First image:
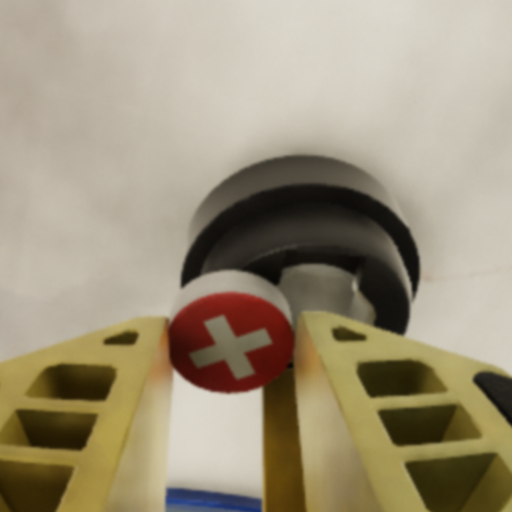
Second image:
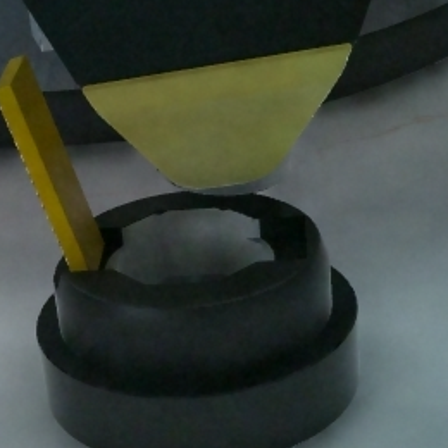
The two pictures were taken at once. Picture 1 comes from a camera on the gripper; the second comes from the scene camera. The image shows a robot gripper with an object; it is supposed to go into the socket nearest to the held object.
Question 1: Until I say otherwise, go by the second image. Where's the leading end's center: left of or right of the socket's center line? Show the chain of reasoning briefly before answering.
Leading end at [223, 168], socket at [198, 242]
Gap along the axis ≈ 5.4 mm
Pushed straight in, it lands at [225, 197]
Its miss has a component of 30.8 px right
Scale that way ≈ 6.18 px/mm
Offset = 30.8 / 6.18 = 5.0 mm
So: right
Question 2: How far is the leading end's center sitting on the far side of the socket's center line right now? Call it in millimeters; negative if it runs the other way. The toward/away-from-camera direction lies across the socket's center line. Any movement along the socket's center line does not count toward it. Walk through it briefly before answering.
The second image: leading end at [223, 168], socket at [198, 242]
The first image: leading end at [229, 320], socket at [310, 322]
Let g be the gap along the axis, d the offset away from the second image's camera, and s the offset to the right in the second image
s ≈ 5.0 mm
In the second image it looks 11.8 mm out along the axis: 0.89 g + 0.45 d - 0.01 s = 11.8
In the first image it looks -14.2 mm across the axis (right is positive): -0.97 d + 0.23 s = -14.2
Solving: g = 5.3 mm, d = 15.8 mm
So: 15.8
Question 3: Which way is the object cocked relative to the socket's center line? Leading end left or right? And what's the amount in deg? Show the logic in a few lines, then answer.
Leading end at [223, 168]
10 mm back along its center line: [224, 112]
If it were straight, that would be at [219, 112]
The difference has a component of 6.0 px right
At about 6.22 px/mm, that's 6.0 / 6.22 = 1.0 mm
Its back end leans asin(1.0 / 10) = 6° that way, so its leading end points left
So: left, 6°
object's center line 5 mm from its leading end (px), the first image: [230, 337]
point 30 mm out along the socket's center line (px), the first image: [330, 447]
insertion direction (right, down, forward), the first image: [-0.02, -0.51, 0.86]
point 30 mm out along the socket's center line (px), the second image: [181, 61]
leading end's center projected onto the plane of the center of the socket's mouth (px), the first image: [229, 301]
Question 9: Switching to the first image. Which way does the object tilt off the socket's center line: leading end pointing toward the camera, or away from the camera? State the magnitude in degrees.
away, 5°
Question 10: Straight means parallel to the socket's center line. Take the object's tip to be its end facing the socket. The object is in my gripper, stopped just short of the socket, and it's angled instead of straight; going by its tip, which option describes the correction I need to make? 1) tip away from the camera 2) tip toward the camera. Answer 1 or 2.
2
